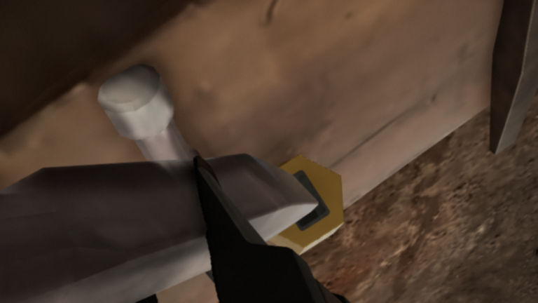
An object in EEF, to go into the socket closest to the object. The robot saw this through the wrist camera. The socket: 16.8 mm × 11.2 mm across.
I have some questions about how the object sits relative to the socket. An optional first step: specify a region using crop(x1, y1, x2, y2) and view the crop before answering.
crop(260, 110, 410, 260)
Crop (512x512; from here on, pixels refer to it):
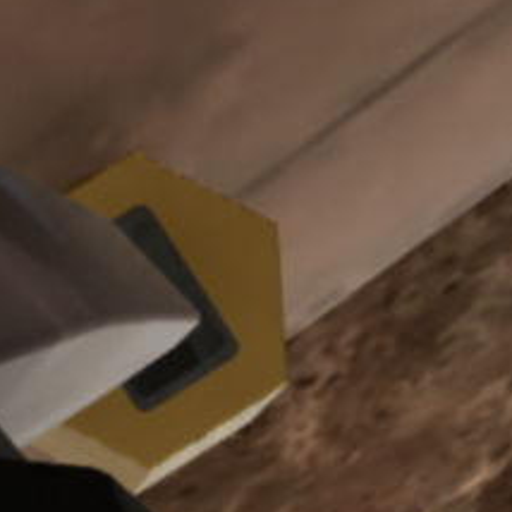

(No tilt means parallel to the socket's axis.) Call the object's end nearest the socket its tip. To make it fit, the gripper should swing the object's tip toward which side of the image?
Left

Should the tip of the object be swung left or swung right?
It should be swung left.

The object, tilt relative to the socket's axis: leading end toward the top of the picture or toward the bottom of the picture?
Up

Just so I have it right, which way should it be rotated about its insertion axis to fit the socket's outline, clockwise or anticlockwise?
Clockwise

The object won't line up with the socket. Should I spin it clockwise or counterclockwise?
Spin it 11° clockwise.

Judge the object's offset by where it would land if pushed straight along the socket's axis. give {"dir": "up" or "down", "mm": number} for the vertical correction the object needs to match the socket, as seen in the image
{"dir": "down", "mm": 1.8}

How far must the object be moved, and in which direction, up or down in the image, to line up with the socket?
1.8 mm down

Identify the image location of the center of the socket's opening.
(143, 307)

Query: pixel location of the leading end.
(138, 283)

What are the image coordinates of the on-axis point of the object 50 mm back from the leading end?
(36, 307)

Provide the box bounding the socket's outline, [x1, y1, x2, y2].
[57, 215, 229, 400]

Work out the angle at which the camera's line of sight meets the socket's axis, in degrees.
10°

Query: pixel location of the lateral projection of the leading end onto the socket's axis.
(145, 299)

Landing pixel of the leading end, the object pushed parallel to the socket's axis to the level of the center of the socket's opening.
(136, 290)

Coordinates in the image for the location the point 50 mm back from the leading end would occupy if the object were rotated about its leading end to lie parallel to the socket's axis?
(172, 183)
